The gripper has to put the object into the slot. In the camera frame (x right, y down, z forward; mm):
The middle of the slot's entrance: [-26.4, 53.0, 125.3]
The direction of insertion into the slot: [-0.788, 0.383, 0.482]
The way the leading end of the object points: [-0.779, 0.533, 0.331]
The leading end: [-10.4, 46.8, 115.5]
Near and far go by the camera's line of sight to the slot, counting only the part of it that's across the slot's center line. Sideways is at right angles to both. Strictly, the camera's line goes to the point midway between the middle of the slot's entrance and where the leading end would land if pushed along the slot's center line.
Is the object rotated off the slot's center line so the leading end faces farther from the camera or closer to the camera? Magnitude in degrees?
closer, 5 degrees
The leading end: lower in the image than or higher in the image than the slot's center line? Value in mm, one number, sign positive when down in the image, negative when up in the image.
1
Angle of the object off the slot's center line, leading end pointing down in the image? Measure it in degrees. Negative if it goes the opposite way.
11
